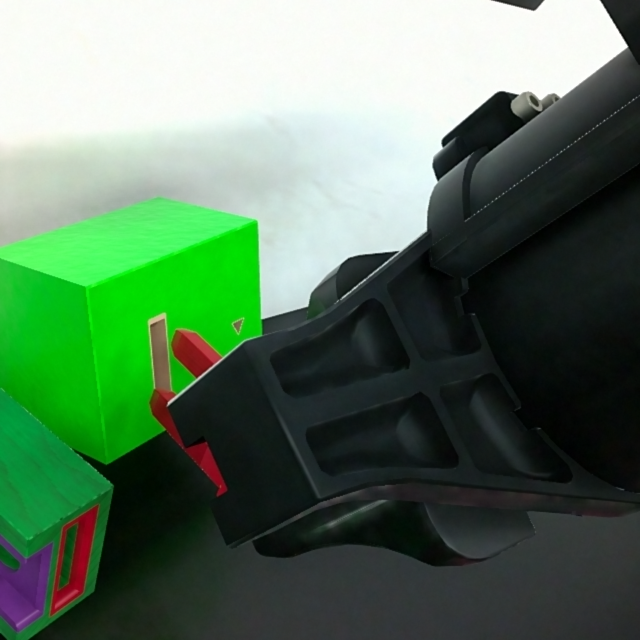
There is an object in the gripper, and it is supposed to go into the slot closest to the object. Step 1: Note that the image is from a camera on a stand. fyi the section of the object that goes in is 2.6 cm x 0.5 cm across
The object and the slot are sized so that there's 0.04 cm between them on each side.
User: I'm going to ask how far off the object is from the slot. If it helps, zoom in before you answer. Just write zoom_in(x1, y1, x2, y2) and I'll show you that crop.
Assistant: zoom_in(40, 260, 250, 470)
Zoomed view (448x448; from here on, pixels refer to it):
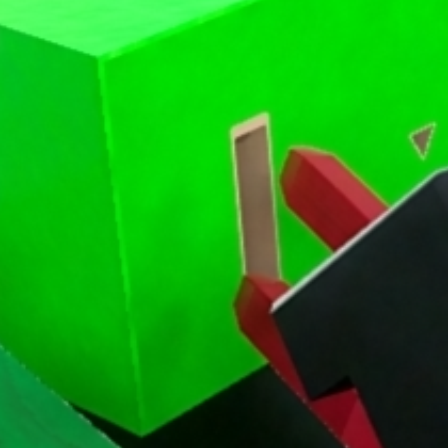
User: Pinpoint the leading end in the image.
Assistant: (267, 226)
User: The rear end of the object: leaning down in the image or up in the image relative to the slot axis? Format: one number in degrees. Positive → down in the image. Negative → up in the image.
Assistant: 19
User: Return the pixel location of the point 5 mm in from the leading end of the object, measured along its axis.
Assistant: (290, 249)
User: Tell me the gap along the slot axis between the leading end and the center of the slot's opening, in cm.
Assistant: 1.1
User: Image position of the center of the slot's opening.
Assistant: (258, 223)
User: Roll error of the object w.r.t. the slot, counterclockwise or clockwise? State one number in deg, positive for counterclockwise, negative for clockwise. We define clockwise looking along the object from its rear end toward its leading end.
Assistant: -14
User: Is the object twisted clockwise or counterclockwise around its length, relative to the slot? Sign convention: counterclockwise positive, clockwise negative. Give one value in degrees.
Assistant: -14
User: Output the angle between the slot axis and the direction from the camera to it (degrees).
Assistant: 49
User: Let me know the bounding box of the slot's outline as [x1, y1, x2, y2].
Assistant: [233, 123, 281, 321]
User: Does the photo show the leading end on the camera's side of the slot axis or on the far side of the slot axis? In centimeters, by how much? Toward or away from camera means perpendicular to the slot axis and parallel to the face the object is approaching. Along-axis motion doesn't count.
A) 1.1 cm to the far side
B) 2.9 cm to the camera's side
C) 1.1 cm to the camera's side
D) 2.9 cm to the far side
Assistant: C
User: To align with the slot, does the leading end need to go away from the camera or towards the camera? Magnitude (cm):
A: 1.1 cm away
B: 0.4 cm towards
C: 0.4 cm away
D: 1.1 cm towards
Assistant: A
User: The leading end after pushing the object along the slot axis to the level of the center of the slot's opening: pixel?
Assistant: (204, 202)
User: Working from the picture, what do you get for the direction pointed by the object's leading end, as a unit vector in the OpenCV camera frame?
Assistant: [-0.65, -0.54, 0.54]
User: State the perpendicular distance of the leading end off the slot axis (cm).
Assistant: 1.1
